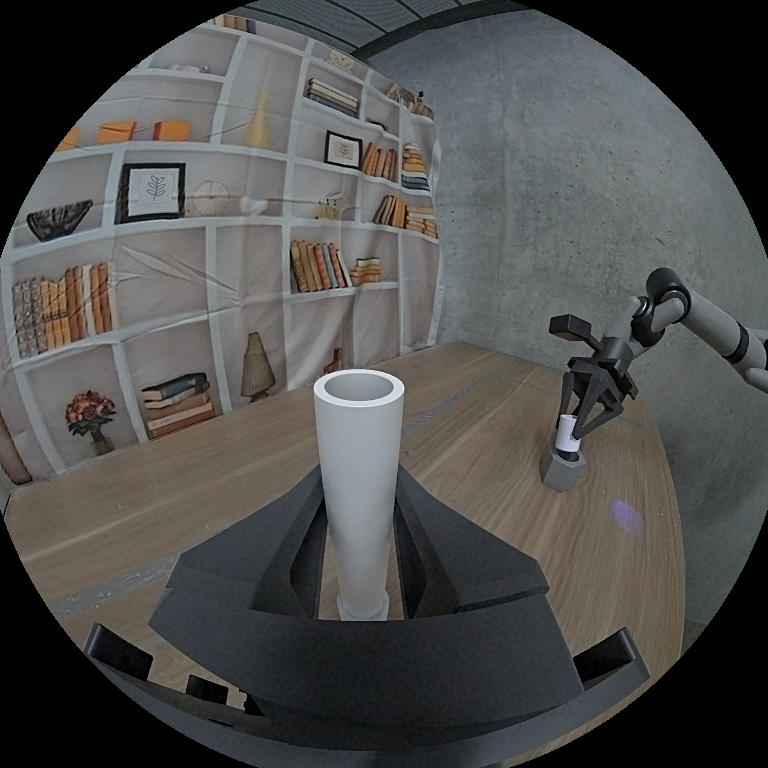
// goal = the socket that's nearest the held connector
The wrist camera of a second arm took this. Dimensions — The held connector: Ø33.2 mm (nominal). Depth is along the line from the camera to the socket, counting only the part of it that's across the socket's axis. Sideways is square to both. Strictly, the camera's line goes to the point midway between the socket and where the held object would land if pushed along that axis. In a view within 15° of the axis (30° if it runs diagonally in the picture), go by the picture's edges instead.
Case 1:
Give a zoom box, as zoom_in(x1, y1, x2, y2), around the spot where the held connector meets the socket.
zoom_in(500, 390, 600, 490)
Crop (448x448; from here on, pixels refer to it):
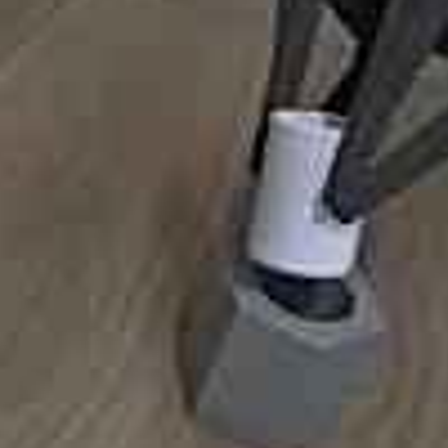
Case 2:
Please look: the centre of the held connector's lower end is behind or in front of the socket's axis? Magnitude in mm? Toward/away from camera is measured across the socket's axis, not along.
Can't tell exactly from this view: probably between 10.0 mm in front and 2.0 mm behind. I'd look again from closer, or from another side.
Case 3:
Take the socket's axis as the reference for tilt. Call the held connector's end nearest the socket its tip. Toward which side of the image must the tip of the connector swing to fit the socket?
Left
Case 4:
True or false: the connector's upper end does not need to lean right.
false
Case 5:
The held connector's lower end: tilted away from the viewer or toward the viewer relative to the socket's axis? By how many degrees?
toward, 14 degrees
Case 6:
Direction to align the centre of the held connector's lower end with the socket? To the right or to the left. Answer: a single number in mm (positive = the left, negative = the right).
-4.9
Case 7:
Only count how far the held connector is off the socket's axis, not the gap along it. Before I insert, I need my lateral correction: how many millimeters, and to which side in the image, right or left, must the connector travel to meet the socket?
4.9 mm, right
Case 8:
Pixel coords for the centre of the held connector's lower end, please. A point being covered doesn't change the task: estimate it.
(298, 261)
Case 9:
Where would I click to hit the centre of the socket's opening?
(304, 287)
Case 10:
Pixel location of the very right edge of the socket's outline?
(354, 309)
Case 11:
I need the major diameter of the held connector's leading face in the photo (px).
105 px
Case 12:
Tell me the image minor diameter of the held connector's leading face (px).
28 px
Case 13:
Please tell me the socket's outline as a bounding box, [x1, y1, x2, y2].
[253, 254, 354, 322]
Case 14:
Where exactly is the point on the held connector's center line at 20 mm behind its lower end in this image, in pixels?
(311, 196)
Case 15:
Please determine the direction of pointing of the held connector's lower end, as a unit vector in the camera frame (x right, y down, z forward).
[-0.07, 0.99, 0.10]
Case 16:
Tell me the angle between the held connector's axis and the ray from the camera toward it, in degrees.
76 degrees
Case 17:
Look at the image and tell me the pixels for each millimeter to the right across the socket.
3.1
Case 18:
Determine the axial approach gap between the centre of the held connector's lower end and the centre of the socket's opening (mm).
10.9 mm
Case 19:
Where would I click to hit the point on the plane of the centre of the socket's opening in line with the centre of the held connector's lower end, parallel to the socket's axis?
(286, 291)
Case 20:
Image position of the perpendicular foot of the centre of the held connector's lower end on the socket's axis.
(317, 258)
